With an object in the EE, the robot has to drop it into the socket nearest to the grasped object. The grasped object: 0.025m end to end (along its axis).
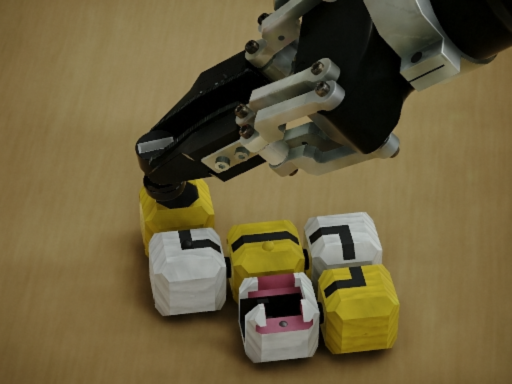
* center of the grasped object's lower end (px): (165, 187)
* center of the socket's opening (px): (176, 193)
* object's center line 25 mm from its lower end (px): (156, 145)
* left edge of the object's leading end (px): (145, 190)
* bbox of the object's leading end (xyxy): [146, 173, 185, 202]
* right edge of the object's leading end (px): (185, 185)
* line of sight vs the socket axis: 49°
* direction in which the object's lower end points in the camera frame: [0.12, 0.68, 0.72]
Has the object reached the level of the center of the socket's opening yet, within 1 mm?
no
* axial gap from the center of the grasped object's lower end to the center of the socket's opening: 7.5 mm
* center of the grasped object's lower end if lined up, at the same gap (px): (175, 179)
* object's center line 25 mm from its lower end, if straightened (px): (164, 140)
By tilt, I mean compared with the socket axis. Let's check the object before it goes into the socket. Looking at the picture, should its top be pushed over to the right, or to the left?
Right
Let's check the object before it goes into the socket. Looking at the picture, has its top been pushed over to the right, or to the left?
Left
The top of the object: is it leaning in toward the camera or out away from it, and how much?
In toward the camera, 6 degrees
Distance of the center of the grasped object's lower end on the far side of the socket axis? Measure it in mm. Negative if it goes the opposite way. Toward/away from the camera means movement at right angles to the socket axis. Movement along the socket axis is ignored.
-4.9
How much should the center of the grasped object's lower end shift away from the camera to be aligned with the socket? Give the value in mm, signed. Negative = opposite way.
4.9
